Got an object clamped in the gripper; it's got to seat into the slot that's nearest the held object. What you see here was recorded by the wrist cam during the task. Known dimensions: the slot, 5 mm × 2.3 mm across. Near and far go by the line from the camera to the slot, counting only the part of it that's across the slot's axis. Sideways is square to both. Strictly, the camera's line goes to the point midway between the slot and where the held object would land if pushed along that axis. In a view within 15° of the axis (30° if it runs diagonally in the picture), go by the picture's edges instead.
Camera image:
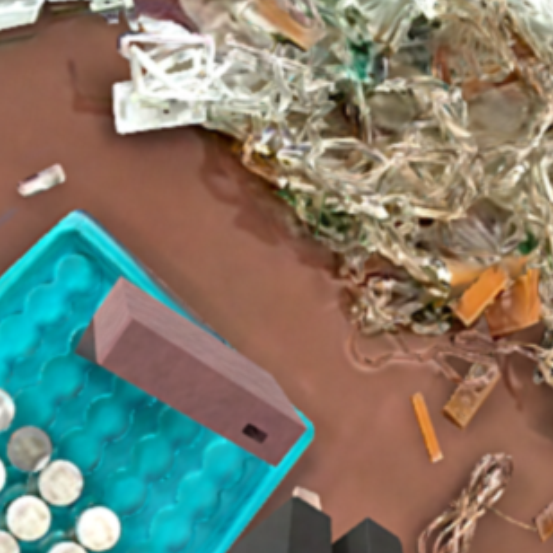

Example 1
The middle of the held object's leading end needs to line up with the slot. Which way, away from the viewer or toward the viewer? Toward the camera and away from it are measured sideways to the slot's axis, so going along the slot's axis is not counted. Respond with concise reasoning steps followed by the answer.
Leading end at (305, 493), slot at (254, 433)
Gap along the axis ≈ 20.0 mm
Pushed straight in, it lands at (273, 437)
Its miss has a component of 12.4 px away from the viewer
Scale that way ≈ 4.54 px/mm
Offset = 12.4 / 4.54 = 2.7 mm
Answer: Toward
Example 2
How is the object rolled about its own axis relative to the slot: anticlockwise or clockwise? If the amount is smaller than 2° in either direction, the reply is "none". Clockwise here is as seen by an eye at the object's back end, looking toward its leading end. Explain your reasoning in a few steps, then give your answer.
Across its leading end, its midline runs from (294, 488) to (316, 497)
Matched to the slot, that would run from (295, 486) to (315, 499)
So it's rolled about 12° anticlockwise
Answer: Anticlockwise
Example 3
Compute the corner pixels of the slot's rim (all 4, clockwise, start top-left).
(248, 422), (268, 434), (261, 444), (241, 432)
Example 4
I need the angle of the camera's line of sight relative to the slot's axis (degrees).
31°
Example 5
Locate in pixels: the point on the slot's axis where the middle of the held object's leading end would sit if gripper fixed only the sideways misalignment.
(284, 489)
